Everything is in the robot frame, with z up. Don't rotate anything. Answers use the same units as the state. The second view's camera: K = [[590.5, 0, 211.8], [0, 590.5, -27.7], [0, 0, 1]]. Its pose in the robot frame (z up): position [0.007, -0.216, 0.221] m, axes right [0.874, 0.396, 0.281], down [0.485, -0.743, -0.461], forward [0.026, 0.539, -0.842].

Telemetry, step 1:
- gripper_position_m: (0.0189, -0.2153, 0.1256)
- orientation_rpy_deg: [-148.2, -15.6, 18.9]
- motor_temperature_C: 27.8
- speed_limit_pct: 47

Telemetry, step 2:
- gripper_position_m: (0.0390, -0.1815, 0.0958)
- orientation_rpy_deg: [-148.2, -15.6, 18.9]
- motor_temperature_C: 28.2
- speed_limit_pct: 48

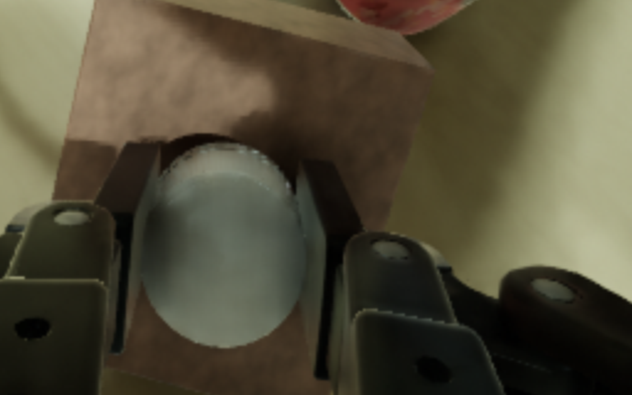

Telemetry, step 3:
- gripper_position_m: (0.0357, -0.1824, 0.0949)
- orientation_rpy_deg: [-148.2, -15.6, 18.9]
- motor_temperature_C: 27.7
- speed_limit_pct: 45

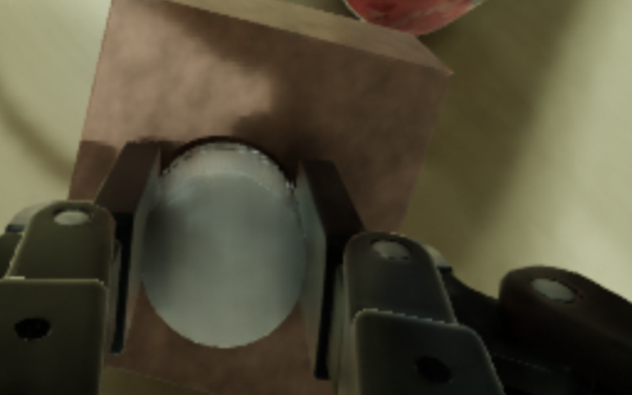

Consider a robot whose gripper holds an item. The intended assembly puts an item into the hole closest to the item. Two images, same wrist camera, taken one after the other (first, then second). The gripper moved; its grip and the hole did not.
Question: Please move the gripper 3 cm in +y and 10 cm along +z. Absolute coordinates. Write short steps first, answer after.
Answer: Now at (0.0357, -0.1824, 0.0949)
Move by (0.0000, 0.0300, 0.1000)
x: 0.0357 + 0.0000 = 0.0357
y: -0.1824 + 0.0300 = -0.1524
z: 0.0949 + 0.1000 = 0.1949
Final answer: (0.0357, -0.1524, 0.1949)
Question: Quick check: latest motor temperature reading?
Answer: 27.7 C
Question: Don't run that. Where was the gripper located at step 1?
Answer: (0.0189, -0.2153, 0.1256)
